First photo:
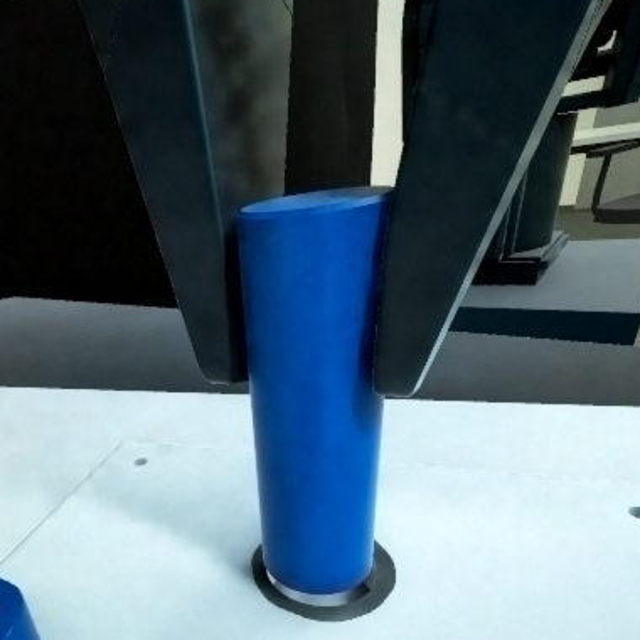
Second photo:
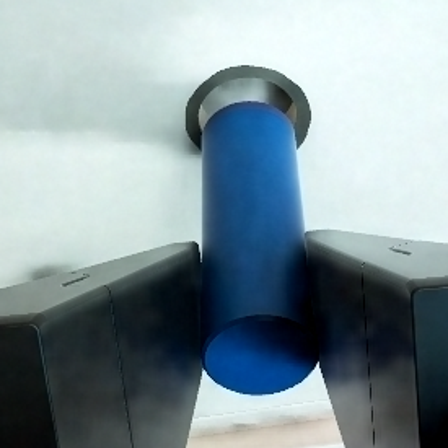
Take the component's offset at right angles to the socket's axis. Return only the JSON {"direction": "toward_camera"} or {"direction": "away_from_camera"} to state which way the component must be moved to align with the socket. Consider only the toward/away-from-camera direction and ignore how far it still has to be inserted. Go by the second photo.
{"direction": "toward_camera"}
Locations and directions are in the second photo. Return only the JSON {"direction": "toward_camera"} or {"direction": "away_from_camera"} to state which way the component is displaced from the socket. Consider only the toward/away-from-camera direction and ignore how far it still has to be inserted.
{"direction": "away_from_camera"}
